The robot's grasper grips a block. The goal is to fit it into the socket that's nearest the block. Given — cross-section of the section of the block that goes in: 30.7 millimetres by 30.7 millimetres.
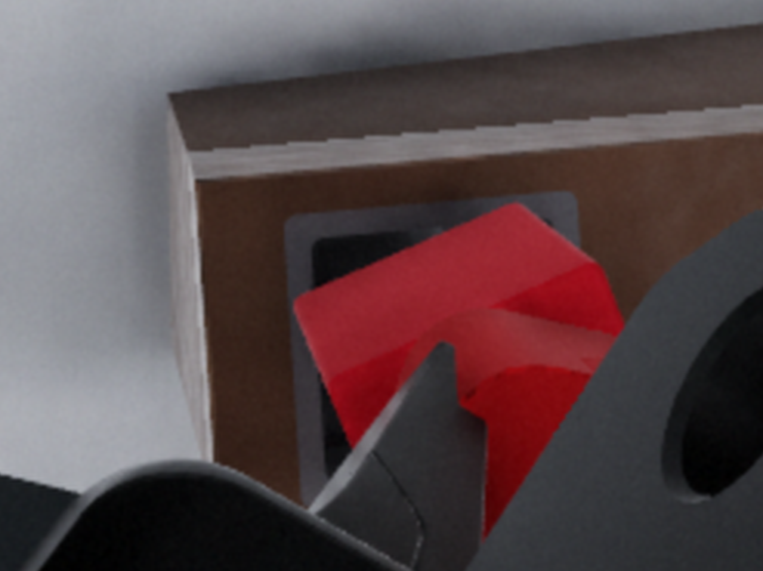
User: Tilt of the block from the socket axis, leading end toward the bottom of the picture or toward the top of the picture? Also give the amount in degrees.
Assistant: 0°
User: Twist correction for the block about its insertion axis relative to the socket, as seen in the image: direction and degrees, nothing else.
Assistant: clockwise 19°
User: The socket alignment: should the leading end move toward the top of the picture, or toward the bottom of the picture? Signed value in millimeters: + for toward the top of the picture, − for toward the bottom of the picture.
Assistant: -0.6
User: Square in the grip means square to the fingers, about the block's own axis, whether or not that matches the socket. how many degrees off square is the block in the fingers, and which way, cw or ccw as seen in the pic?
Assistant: 35° cw
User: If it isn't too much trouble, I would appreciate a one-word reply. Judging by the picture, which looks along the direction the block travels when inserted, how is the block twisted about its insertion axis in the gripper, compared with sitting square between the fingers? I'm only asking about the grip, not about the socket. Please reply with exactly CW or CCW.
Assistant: CW
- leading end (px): (452, 361)
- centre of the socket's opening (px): (440, 349)
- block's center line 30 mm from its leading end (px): (505, 435)
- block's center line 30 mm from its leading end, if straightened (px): (504, 434)
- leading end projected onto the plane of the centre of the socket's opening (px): (440, 344)
